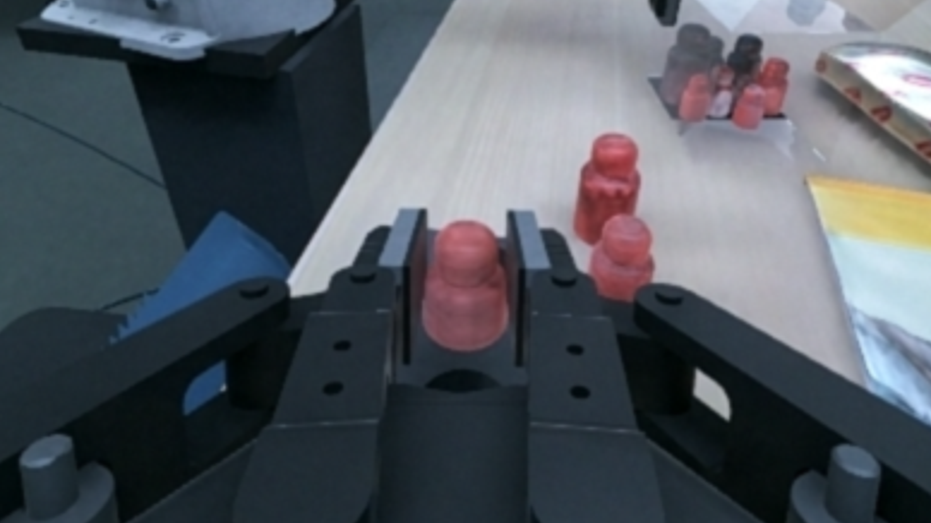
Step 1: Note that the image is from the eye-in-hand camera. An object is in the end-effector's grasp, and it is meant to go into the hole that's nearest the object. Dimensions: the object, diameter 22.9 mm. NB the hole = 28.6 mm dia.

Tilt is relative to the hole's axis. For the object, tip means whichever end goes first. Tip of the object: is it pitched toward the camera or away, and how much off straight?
Toward, 5°
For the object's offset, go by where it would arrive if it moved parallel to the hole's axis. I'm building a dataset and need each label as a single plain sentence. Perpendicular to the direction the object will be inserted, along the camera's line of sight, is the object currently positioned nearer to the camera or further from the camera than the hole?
It is positioned further from the camera.
